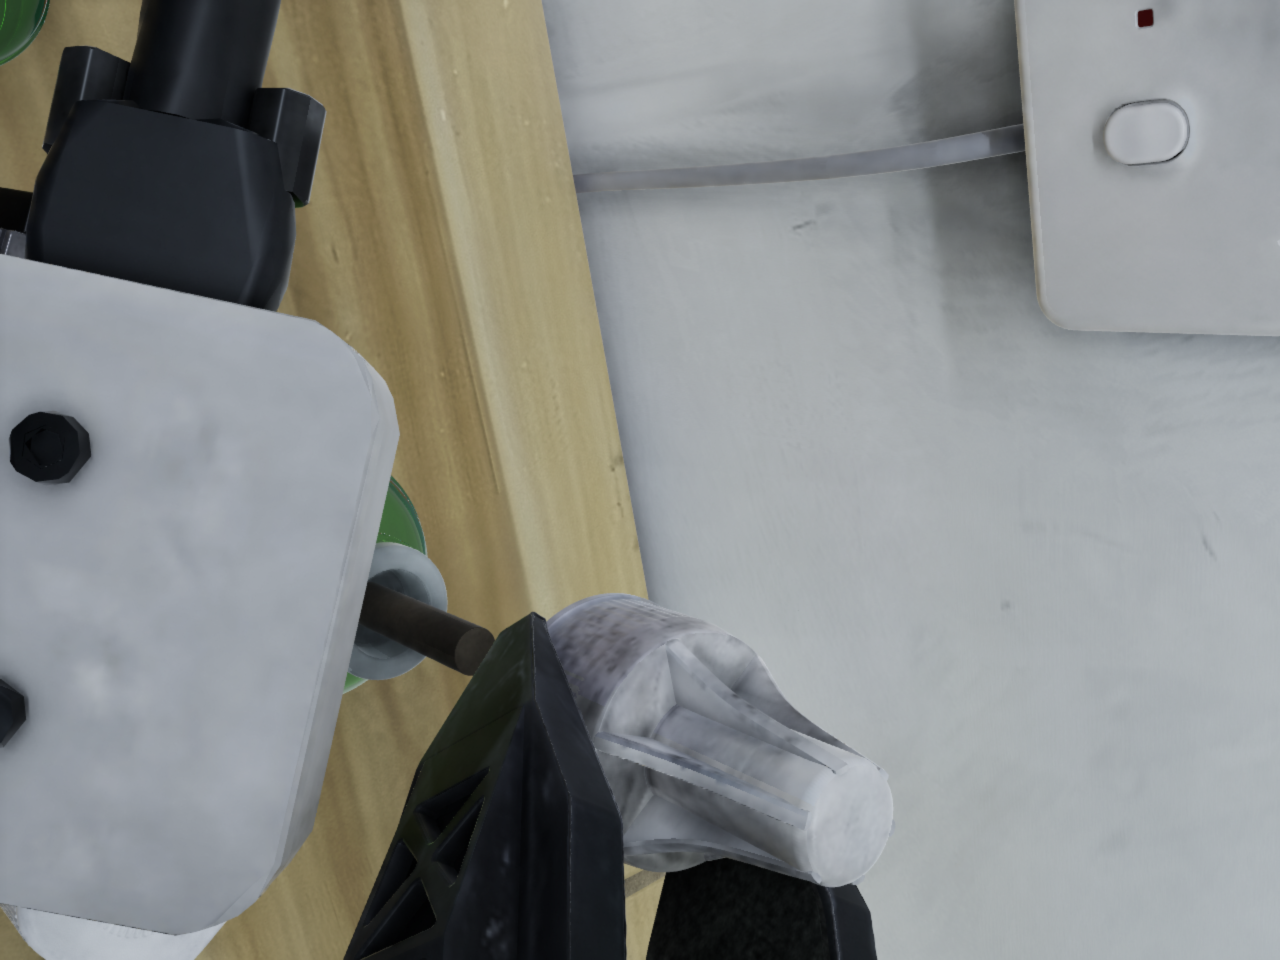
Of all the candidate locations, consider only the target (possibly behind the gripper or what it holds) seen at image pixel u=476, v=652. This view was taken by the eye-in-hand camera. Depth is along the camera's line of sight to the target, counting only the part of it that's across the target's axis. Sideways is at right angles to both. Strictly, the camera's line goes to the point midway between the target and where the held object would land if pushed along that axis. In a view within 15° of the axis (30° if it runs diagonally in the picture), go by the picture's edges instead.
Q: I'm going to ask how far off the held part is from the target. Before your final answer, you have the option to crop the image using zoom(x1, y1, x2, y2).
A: zoom(380, 470, 860, 950)
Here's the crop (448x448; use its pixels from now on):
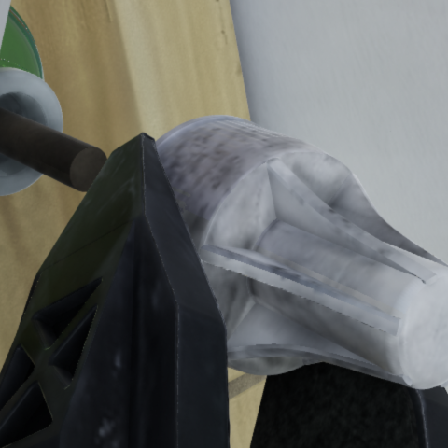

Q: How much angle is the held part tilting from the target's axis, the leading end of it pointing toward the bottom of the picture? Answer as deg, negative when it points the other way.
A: 0

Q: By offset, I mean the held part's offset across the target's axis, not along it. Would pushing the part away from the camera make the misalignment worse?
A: No

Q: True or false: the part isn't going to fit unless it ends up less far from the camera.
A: False

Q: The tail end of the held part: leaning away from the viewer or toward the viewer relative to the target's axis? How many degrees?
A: 7° toward

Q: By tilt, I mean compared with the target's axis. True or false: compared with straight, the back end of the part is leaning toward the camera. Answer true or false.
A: true

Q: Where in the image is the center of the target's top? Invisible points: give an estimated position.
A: [89, 170]

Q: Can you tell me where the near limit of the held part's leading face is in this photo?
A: [121, 185]

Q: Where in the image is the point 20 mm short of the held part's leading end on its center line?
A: [306, 270]

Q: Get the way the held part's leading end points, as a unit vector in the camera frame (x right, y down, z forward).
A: [-0.58, -0.10, 0.81]

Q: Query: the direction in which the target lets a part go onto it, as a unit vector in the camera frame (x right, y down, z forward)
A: [-0.67, -0.16, 0.73]

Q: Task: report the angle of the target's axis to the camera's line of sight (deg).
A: 38

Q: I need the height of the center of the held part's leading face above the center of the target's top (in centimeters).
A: 3.15

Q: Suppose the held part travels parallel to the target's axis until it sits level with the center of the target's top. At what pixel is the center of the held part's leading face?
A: [68, 160]

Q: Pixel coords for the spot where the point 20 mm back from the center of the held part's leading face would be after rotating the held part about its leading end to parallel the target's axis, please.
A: [320, 277]
